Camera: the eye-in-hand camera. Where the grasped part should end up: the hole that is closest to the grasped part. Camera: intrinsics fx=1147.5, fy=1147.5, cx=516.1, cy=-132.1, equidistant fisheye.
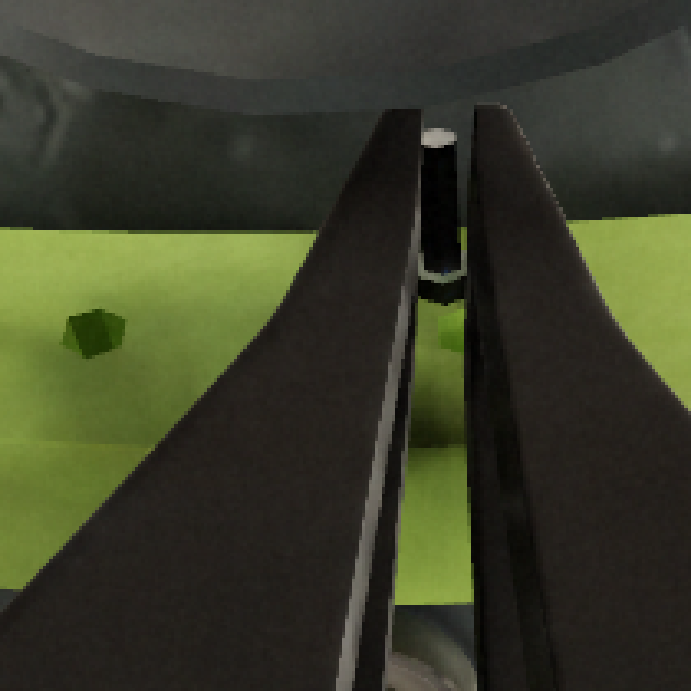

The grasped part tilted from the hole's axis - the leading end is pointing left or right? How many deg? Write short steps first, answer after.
Leading end at (444, 289)
10 mm back along its center line: (439, 200)
If it were straight, that would be at (439, 215)
The difference has a component of 0.3 px left
At about 11.04 px/mm, that's 0.3 / 11.04 = 0.0 mm
Its tail end leans asin(0.0 / 10) = 0° that way
So: 0°
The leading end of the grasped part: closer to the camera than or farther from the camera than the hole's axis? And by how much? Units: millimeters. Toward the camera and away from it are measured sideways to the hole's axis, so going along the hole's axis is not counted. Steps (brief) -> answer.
Leading end at (444, 289), hole at (470, 332)
Gap along the axis ≈ 9.5 mm
Pushed straight in, it lands at (447, 350)
Its miss has a component of 18.0 px closer to the camera
Scale that way ≈ 7.41 px/mm
Offset = 18.0 / 7.41 = 2.4 mm
So: Closer, 2.4 mm
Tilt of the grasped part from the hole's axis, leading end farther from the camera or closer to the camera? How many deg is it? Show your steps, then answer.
If it were straight, the grasped part would be seen about 42° from end-on
It's seen about 55° from end-on
Its tail end leans 55 - 42 = 13° farther from the camera, so its leading end points closer to the camera
So: Closer, 13°
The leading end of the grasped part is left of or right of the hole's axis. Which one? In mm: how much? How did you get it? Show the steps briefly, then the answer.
Leading end at (444, 289), hole at (470, 332)
Gap along the axis ≈ 9.5 mm
Pushed straight in, it lands at (447, 350)
Its miss has a component of 23.8 px left
Scale that way ≈ 9.86 px/mm
Offset = 23.8 / 9.86 = 2.4 mm
So: Left, 2.4 mm
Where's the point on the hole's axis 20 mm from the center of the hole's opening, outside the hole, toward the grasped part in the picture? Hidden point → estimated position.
(465, 192)
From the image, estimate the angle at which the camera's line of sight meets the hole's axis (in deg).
40°
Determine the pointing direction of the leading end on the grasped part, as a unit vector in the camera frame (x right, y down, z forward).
[0.02, 0.97, 0.24]
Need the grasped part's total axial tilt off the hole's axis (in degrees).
13°
